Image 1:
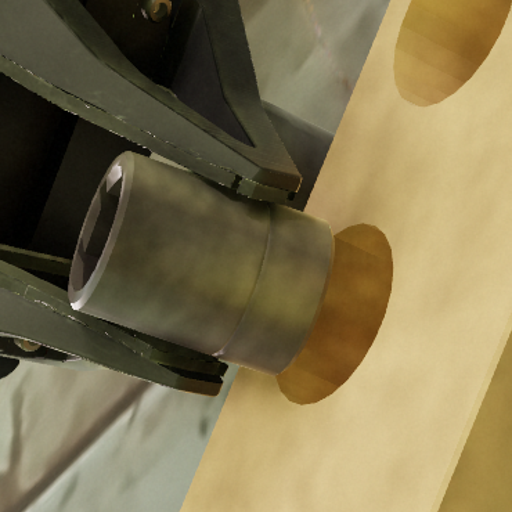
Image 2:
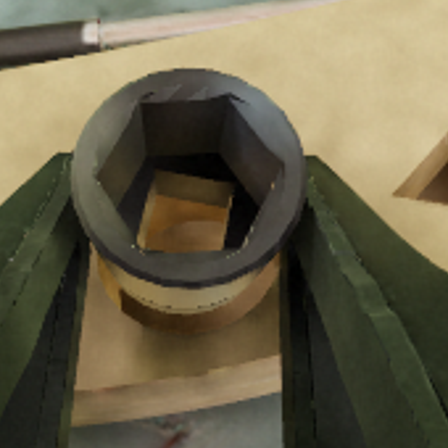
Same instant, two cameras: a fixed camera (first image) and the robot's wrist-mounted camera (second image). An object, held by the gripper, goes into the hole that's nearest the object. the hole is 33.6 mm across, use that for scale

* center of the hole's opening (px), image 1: [332, 313]
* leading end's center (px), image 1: [302, 299]
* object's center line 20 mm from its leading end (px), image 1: [195, 262]
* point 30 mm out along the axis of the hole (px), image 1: [191, 249]
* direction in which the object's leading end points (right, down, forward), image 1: [0.92, 0.32, 0.22]
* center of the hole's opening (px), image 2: [187, 247]
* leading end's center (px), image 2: [184, 235]
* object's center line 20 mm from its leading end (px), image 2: [186, 207]
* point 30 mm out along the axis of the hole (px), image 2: [167, 165]
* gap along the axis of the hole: 6.3 mm
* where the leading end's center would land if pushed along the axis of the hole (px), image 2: [187, 249]
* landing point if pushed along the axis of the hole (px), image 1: [331, 313]
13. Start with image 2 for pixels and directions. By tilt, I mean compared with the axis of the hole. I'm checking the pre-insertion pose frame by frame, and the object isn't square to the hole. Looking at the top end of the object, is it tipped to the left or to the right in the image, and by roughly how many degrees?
To the right, about 3.7°
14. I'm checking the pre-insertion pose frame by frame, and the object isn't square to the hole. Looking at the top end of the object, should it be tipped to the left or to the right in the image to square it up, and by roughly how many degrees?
To the left, about 3.7°
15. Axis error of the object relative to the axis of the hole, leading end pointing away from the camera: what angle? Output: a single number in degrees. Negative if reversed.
+14.1
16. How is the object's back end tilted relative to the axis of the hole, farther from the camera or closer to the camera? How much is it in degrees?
14.1° closer
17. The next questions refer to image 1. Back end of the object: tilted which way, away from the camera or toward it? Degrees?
Away from the camera, 13.6°
